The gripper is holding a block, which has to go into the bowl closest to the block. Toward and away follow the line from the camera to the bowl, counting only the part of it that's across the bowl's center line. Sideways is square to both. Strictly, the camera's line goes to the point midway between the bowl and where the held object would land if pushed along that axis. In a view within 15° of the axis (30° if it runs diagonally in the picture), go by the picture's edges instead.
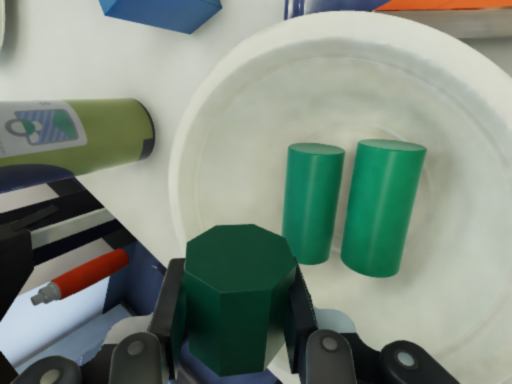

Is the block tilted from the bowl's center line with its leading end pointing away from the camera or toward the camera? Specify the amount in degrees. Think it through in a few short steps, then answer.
If it were straight, the block would be seen about 43° from end-on
It's seen about 49° from end-on
Its back end leans 49 - 43 = 6° away from the camera, so its leading end points toward the camera
Answer: Toward, 6 degrees
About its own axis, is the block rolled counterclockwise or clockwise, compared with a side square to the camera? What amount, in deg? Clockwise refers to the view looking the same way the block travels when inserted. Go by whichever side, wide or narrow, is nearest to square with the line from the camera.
Counterclockwise, 32 degrees
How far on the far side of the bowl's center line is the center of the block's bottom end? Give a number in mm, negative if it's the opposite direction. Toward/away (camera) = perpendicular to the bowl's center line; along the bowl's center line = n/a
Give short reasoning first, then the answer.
Leading end at [265, 269], bowl at [307, 234]
Gap along the axis ≈ 4.9 mm
Pushed straight in, it lands at [271, 264]
Its miss has a component of 46.5 px away from the camera
Scale that way ≈ 1.89 px/mm
Offset = 46.5 / 1.89 = 24.6 mm
Answer: 24.6
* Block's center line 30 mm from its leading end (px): [218, 312]
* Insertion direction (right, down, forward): [0.52, -0.27, 0.81]
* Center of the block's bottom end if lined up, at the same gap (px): [302, 239]
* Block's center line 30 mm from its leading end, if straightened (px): [223, 309]
